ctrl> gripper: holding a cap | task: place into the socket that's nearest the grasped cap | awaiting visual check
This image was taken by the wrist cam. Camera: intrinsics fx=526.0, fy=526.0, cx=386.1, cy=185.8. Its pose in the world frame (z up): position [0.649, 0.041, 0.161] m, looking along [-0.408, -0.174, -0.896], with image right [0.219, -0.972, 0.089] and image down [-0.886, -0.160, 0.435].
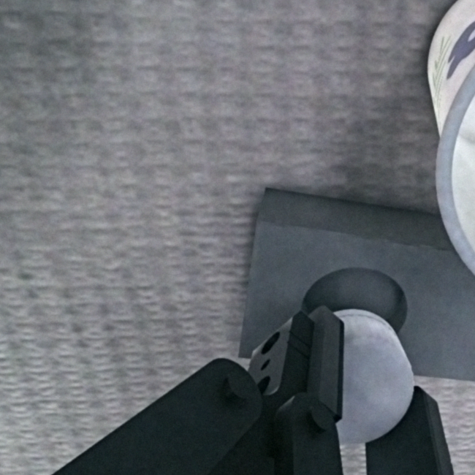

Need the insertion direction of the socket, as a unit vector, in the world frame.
[0.00, 0.00, -1.00]
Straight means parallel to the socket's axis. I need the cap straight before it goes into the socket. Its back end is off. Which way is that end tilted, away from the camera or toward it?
Toward the camera.
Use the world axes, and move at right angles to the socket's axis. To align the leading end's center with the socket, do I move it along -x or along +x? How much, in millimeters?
+x, 2.4 mm
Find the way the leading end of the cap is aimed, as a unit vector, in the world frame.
[-0.28, 0.08, -0.96]
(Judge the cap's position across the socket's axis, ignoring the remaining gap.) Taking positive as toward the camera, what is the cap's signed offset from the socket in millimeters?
-1.9 mm
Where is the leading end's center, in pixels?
(347, 359)
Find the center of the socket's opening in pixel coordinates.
(354, 311)
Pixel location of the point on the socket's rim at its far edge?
(356, 352)
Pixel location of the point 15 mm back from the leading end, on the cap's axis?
(356, 387)
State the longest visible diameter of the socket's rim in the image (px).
107 px
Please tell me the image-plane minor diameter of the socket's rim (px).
85 px
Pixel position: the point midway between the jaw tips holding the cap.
(355, 388)
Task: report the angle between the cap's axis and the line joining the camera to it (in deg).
30 degrees
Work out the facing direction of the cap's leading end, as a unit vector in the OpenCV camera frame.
[-0.22, -0.18, 0.96]
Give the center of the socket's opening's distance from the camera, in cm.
17.7 cm
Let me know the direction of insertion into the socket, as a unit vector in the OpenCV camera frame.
[-0.09, -0.43, 0.90]
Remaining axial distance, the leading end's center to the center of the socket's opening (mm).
19.4 mm
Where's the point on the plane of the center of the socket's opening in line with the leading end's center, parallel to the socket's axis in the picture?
(346, 316)
